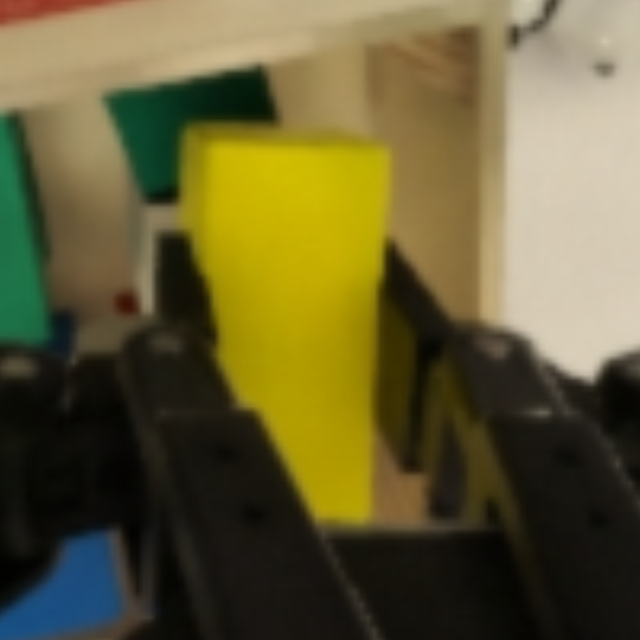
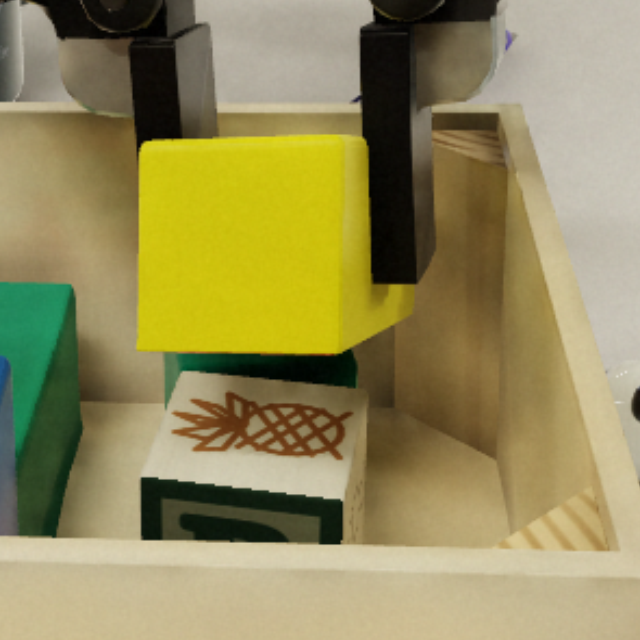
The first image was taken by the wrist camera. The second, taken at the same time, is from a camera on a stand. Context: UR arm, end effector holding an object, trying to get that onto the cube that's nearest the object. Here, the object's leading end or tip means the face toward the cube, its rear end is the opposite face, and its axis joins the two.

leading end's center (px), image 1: (256, 286)
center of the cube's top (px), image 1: (220, 263)
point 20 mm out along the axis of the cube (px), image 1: (242, 331)
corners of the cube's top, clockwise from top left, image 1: (143, 202), (303, 192), (290, 318), (141, 330)
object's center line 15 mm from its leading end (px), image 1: (269, 310)
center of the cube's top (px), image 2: (257, 429)
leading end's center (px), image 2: (286, 332)
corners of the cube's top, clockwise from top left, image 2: (180, 367), (372, 386), (345, 500), (133, 475)
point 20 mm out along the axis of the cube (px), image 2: (256, 313)
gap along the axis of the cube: 14.3 mm
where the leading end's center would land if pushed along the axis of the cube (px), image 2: (286, 413)
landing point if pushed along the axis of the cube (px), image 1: (239, 240)

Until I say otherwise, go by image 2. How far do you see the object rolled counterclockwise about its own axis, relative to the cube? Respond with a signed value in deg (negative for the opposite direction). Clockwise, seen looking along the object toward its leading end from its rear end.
-3.3

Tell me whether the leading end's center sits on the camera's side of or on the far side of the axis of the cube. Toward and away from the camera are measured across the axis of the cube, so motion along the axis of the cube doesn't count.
far side

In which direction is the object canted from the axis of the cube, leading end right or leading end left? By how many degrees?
1.0° right

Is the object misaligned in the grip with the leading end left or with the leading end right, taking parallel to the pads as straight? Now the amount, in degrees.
0.1° right

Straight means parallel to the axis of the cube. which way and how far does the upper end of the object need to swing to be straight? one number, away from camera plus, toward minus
-24.2°

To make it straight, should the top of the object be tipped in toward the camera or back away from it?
It should be tipped 24.2 degrees in toward the camera.

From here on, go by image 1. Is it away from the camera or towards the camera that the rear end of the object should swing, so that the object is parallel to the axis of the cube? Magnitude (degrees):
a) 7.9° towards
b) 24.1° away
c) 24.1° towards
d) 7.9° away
b

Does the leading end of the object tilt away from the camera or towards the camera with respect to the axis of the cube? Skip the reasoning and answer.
away

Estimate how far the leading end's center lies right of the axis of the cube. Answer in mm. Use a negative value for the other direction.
5.0

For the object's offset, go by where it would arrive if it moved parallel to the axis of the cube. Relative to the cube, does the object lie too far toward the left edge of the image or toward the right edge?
It lies too far toward the right edge.
